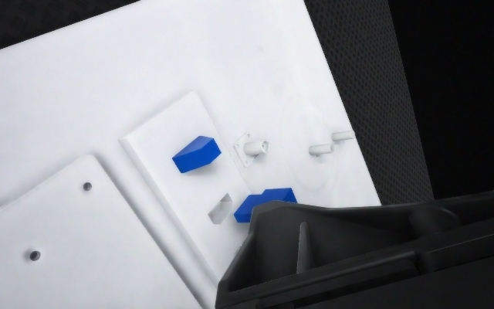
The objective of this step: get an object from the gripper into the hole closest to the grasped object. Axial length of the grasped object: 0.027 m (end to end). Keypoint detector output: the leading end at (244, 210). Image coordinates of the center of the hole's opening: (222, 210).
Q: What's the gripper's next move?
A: Tilt the object's rear end 4.9° toward the viewer, pivoting on its leading end. Shift the object 5.5 mm toward the viewer. Then push it straight in.
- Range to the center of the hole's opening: 19.1 cm
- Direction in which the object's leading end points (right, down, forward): [-0.78, 0.11, 0.61]
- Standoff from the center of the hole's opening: 11.6 mm
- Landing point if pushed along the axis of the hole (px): (229, 210)
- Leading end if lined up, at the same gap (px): (237, 210)
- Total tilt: 5.1°
